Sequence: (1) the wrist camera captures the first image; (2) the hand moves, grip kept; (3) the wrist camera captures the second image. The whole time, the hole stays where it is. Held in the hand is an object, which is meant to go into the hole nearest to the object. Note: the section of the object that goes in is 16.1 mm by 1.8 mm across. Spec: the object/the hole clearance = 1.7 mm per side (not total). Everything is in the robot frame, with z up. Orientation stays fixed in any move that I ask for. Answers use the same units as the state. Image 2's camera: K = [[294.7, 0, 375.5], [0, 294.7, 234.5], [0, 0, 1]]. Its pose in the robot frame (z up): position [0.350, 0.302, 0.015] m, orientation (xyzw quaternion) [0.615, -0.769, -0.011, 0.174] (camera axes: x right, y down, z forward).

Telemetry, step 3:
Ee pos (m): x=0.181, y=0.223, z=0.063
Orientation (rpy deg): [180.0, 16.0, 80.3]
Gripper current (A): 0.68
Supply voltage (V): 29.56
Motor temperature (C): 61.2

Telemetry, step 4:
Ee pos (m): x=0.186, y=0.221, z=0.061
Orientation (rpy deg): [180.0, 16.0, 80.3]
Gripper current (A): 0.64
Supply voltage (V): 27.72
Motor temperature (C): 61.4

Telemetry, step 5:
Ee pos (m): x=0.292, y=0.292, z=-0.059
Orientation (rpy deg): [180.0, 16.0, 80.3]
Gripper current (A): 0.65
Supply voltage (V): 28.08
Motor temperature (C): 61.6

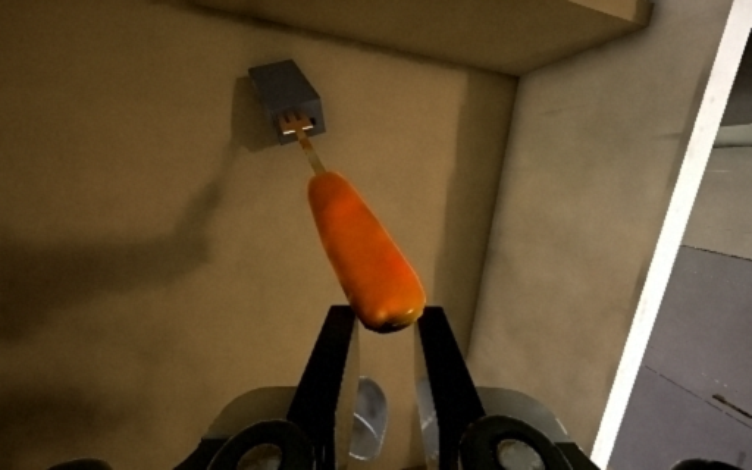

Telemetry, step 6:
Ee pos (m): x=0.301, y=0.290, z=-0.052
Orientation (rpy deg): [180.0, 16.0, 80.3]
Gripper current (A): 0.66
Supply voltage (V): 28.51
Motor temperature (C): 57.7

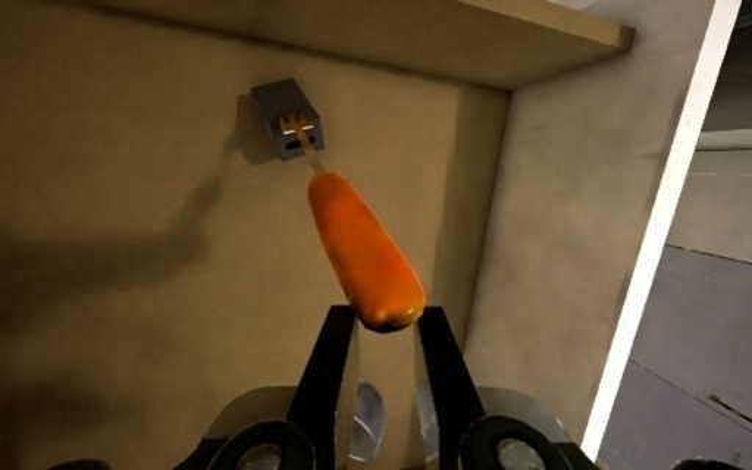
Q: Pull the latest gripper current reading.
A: 0.66 A

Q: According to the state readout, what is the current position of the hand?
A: x=0.301, y=0.290, z=-0.052

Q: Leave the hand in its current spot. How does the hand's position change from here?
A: x=0.000, y=0.000, z=0.000
